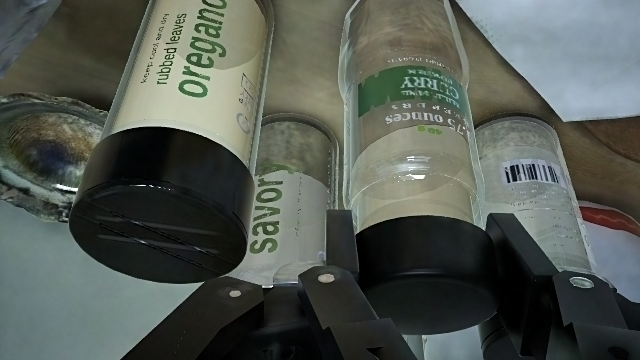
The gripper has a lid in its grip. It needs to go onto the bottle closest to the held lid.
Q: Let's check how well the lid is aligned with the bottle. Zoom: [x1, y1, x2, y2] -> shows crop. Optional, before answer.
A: [300, 110, 550, 360]
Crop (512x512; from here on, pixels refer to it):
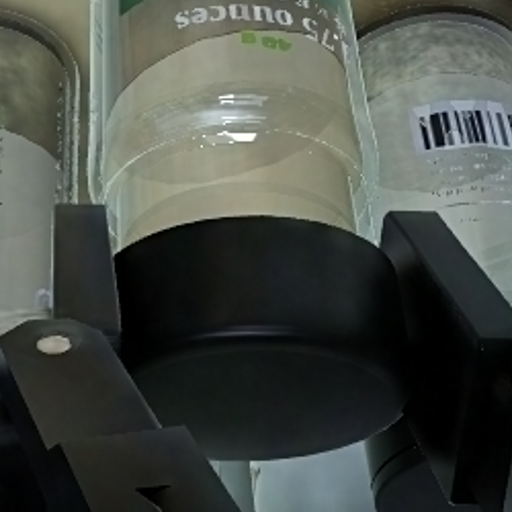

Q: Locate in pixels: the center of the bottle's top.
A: [238, 264]

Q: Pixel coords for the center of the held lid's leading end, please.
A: [242, 291]

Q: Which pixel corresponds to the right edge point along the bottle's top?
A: [378, 255]

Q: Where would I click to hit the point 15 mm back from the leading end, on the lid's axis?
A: [249, 395]

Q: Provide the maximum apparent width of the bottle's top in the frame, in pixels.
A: 274 px

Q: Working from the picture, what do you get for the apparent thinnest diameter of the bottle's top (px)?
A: 151 px

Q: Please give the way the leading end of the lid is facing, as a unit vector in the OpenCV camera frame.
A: [0.03, -0.82, 0.57]

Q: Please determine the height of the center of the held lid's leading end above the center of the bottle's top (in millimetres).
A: 4 mm

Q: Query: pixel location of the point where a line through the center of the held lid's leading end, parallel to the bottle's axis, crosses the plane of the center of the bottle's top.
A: [240, 265]

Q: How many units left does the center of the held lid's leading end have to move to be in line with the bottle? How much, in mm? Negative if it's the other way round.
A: 0

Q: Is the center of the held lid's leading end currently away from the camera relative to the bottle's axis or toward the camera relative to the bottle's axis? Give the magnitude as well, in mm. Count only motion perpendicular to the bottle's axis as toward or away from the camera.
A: 0 mm

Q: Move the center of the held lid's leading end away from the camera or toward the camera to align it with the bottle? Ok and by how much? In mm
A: 0 mm

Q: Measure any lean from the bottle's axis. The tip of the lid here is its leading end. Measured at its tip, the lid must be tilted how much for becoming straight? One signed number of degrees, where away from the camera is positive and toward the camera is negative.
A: +5°

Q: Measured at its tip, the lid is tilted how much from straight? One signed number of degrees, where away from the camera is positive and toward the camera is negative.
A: -5°

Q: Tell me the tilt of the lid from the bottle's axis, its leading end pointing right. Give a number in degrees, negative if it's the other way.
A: +1
